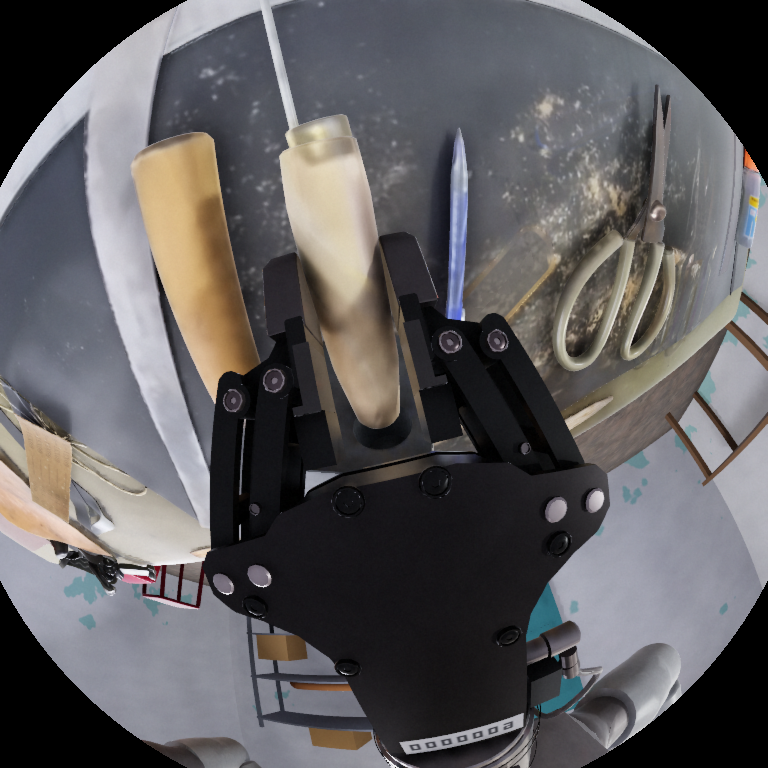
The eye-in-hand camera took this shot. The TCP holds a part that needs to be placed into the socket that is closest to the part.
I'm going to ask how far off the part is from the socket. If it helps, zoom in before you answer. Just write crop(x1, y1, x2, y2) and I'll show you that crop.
crop(240, 240, 540, 540)
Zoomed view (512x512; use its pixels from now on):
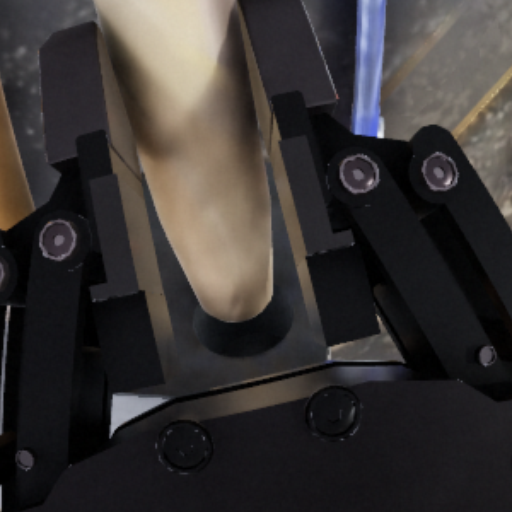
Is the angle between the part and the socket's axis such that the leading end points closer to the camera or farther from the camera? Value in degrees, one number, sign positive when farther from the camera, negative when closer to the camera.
-1
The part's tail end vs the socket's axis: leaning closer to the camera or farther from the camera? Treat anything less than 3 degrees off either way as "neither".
neither
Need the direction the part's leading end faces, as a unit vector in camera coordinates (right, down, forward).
[0.16, 0.71, 0.69]
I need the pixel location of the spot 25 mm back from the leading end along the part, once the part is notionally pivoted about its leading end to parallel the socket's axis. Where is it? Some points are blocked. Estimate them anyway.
[216, 213]
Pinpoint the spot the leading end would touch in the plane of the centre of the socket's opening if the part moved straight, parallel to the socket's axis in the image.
[240, 308]
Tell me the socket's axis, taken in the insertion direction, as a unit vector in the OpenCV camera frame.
[0.15, 0.70, 0.70]
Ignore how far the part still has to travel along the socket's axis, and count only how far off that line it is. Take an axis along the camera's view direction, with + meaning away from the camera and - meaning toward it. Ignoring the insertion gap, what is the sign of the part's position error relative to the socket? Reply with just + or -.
+
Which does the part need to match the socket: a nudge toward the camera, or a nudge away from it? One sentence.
It needs a nudge toward the camera.
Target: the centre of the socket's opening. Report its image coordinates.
[242, 315]
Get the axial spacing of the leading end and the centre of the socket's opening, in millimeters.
2.8
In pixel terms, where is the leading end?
[238, 300]
